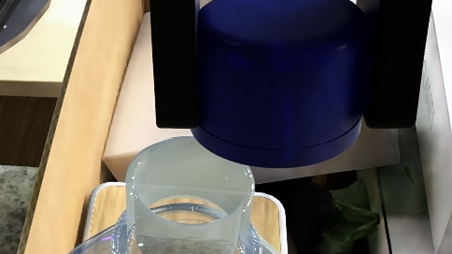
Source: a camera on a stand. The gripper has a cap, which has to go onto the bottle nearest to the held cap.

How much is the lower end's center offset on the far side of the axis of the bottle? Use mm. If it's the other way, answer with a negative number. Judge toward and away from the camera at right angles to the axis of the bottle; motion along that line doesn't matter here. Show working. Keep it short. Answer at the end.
Lower end at [272, 121], bottle at [189, 181]
Gap along the axis ≈ 12.5 mm
Pushed straight on, it lands at [264, 166]
Its miss has a component of 23.7 px away from the camera
Scale that way ≈ 3.69 px/mm
Offset = 23.7 / 3.69 = 6.4 mm
=> 6.4

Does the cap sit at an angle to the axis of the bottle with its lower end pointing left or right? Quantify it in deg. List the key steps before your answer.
Lower end at [272, 121]
20 mm back along its center line: [276, 24]
If it were straight, that would be at [286, 35]
The difference has a component of 11.1 px left
At about 6.15 px/mm, that's 11.1 / 6.15 = 1.8 mm
Its top leans asin(1.8 / 20) = 5° that way, so its lower end points right
=> 5° right

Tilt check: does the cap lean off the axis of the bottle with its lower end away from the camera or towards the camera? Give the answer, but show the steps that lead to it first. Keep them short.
If it were straight, the cap would be seen about 47° from end-on
It's seen about 57° from end-on
Its top leans 57 - 47 = 10° away from the camera, so its lower end points towards the camera
=> towards
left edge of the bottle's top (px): [125, 172]
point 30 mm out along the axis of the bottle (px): [197, 63]
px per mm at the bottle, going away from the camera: 3.8
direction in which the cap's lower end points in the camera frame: [0.14, 0.83, 0.54]
